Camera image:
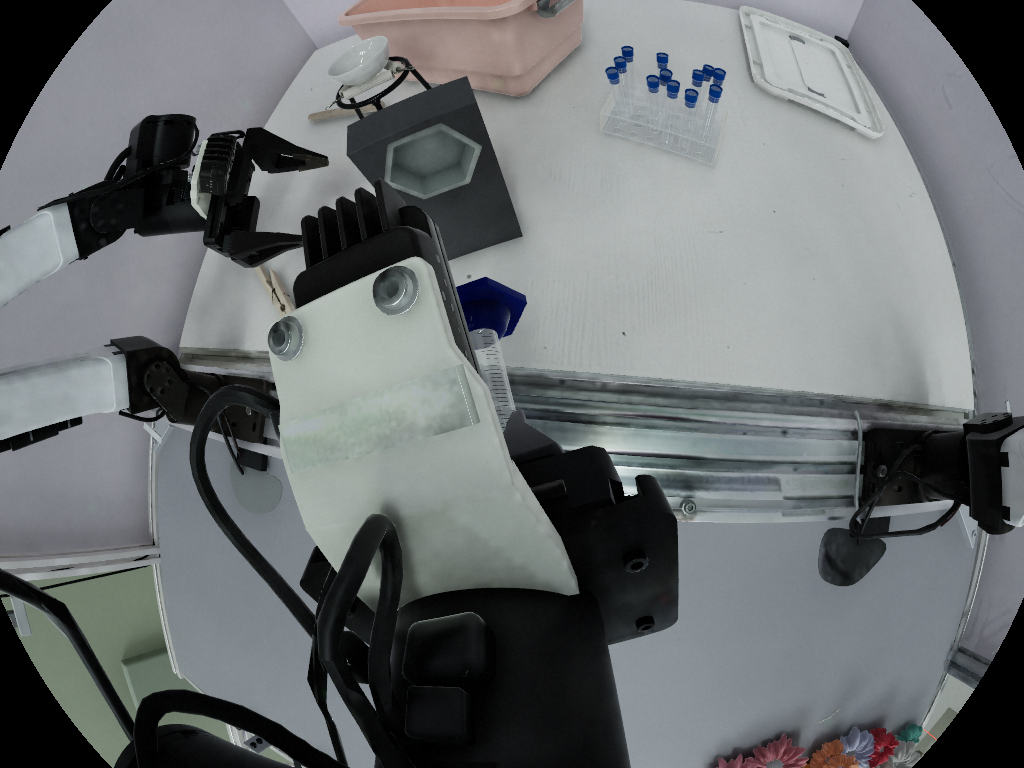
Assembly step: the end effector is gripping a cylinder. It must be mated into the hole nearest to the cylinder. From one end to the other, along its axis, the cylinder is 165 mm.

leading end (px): (474, 312)
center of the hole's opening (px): (431, 164)
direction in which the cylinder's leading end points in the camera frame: [-0.22, -0.89, 0.40]
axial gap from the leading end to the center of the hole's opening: 118.3 mm
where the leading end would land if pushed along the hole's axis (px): (441, 165)
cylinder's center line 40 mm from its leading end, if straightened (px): (490, 382)
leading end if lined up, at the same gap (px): (462, 313)
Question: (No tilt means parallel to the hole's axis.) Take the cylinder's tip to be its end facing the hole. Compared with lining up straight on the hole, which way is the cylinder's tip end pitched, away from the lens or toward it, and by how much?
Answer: Away from the lens, 11°
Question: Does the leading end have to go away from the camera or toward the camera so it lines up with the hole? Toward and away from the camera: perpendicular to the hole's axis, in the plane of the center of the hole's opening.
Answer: toward
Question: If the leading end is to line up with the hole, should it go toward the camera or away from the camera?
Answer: toward
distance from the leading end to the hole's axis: 6.9 mm
